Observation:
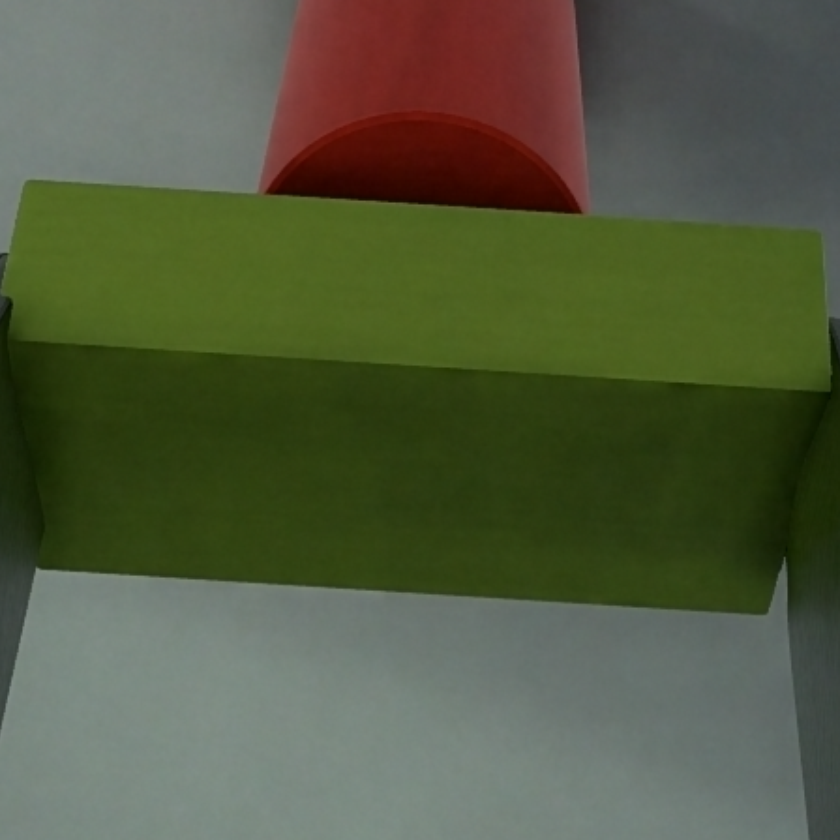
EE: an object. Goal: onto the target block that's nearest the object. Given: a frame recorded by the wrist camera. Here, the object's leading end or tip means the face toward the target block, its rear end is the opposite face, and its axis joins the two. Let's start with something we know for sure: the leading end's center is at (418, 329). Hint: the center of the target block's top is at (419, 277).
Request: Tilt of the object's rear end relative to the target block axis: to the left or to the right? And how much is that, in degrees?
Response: 0°
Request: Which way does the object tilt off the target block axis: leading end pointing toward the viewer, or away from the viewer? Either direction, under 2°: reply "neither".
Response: Toward
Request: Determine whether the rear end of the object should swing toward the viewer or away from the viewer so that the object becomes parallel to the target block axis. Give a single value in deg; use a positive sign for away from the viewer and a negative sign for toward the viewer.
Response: -23
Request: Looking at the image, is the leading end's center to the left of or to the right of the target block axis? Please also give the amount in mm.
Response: 0.2 mm right
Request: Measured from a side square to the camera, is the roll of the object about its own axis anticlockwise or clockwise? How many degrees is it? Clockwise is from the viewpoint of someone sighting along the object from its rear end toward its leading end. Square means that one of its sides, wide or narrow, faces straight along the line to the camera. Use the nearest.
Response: 1° anticlockwise
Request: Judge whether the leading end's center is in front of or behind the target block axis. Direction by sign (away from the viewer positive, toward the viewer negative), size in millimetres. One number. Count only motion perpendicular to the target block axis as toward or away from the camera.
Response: +0.2
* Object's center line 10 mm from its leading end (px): (409, 449)
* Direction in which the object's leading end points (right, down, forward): [0.05, -0.81, 0.59]
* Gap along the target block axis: 7.3 mm
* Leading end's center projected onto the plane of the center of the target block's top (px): (421, 280)
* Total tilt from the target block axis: 23°
